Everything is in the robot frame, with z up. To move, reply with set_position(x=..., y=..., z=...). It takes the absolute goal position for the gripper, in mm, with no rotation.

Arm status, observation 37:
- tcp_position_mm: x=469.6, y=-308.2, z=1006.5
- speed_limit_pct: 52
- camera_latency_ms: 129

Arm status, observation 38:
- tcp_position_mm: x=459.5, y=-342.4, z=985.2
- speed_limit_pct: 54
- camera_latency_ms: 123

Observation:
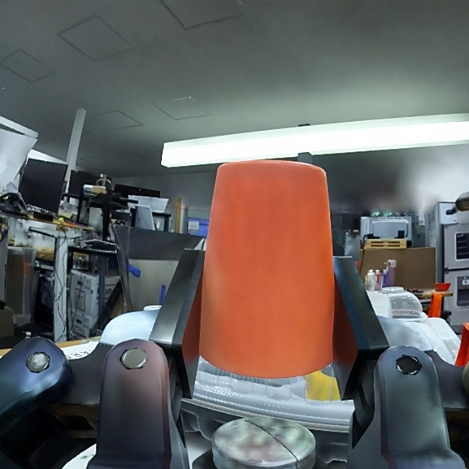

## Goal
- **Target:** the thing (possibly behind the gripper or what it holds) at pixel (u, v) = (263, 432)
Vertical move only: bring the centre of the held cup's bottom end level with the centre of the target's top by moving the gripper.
set_position(x=459.5, y=-342.4, z=957.6)
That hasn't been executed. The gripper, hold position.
set_position(x=459.5, y=-342.4, z=985.2)
